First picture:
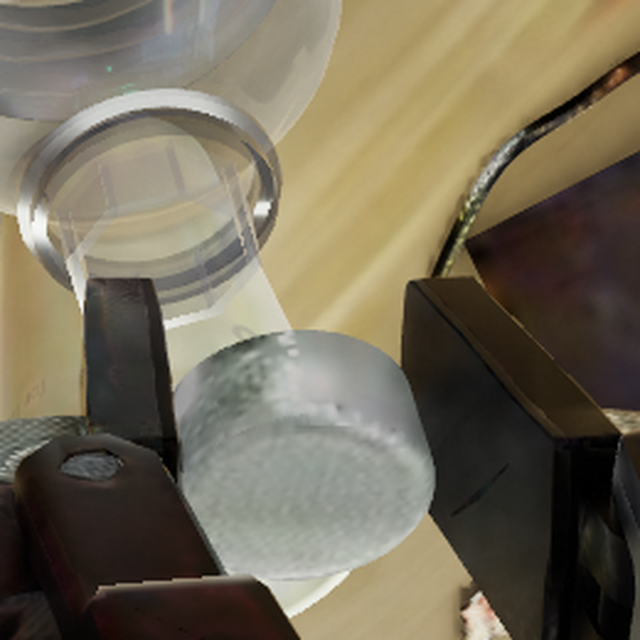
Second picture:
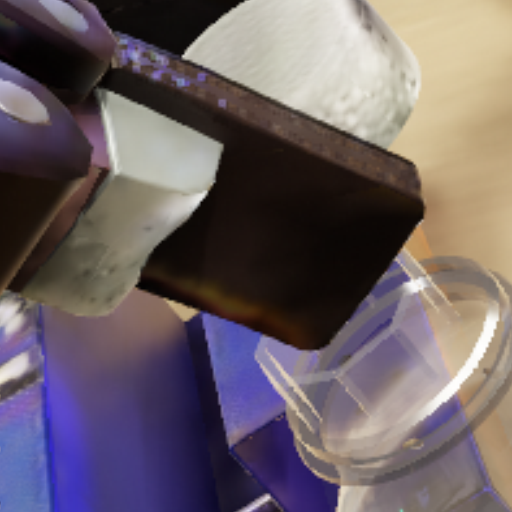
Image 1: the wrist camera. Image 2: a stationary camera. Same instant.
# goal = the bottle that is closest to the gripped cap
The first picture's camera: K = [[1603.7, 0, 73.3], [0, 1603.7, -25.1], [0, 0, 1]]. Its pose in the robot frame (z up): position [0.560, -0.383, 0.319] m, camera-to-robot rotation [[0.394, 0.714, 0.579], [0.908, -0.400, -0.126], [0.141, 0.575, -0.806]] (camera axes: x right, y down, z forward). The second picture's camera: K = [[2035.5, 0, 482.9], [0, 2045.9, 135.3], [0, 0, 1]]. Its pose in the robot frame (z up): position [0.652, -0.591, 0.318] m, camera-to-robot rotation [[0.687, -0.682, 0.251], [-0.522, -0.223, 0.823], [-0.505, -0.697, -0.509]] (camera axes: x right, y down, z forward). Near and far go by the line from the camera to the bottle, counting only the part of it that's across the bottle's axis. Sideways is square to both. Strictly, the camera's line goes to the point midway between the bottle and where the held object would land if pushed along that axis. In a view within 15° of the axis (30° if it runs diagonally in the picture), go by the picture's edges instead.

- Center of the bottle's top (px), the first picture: [165, 263]
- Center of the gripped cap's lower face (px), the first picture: [287, 417]
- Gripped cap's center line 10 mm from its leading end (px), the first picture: [305, 500]
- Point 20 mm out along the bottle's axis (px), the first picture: [204, 415]
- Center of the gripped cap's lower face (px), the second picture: [314, 128]
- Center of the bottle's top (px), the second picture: [337, 311]
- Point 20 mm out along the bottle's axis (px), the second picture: [231, 183]
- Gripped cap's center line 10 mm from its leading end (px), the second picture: [264, 64]
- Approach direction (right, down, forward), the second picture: [0.51, 0.70, 0.51]
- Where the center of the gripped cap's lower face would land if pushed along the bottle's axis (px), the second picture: [387, 221]
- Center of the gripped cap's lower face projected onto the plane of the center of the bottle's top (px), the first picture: [253, 309]
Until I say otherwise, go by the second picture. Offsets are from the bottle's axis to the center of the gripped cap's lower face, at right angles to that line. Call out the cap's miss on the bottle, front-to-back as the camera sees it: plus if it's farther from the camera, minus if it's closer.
+8 mm
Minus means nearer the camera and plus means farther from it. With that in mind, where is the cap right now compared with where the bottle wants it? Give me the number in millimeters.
+8 mm
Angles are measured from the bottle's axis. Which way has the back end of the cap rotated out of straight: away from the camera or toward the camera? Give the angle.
Toward the camera, 4°
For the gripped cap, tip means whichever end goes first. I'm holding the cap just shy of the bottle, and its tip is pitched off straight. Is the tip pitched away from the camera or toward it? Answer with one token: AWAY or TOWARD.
AWAY
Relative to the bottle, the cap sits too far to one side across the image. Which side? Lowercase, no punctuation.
right
